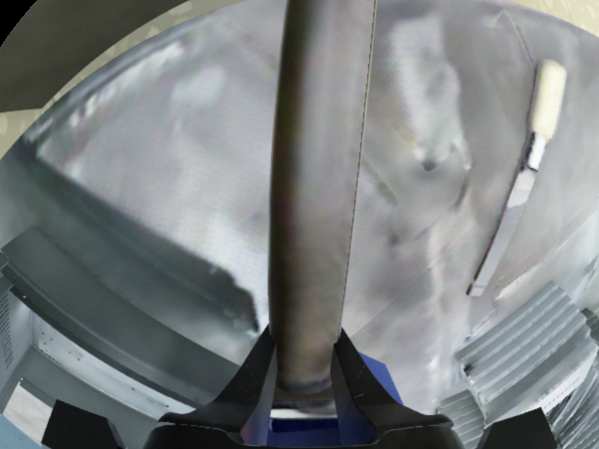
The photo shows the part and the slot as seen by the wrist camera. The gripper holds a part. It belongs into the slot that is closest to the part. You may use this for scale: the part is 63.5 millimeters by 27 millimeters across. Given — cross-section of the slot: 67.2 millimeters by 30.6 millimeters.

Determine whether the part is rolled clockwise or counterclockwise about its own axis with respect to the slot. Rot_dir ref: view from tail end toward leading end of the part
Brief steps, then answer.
Across its leading end, its midline runs from (264, 402) to (358, 401)
Matched to the slot, that would run from (264, 406) to (358, 397)
So it's rolled about 6° clockwise
Answer: Clockwise
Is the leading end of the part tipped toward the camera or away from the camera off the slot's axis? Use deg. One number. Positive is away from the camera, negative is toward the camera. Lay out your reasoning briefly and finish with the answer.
Leading end at (312, 403)
50 mm back along its center line: (314, 355)
If it were straight, that would be at (315, 348)
The difference has a component of 6.1 px toward the camera
At about 1.42 px/mm, that's 6.1 / 1.42 = 4.3 mm
Its tail end leans asin(4.3 / 50) = 5° that way, so its leading end points away from the camera
Answer: +5
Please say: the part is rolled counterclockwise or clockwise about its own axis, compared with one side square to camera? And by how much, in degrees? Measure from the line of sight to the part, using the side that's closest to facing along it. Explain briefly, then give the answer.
Across its leading end, its midline runs from (264, 402) to (358, 401)
Square to the camera, that would run from (264, 399) to (359, 404)
So it's rolled about 5° counterclockwise
Answer: Counterclockwise, 5 degrees
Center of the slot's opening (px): (320, 408)
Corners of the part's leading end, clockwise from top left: (265, 386), (356, 385), (361, 418), (263, 420)
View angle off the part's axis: 29 degrees
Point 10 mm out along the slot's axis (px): (321, 400)
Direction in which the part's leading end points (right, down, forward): [-0.07, 0.83, 0.55]
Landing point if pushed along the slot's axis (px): (311, 407)
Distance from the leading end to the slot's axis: 5.8 mm
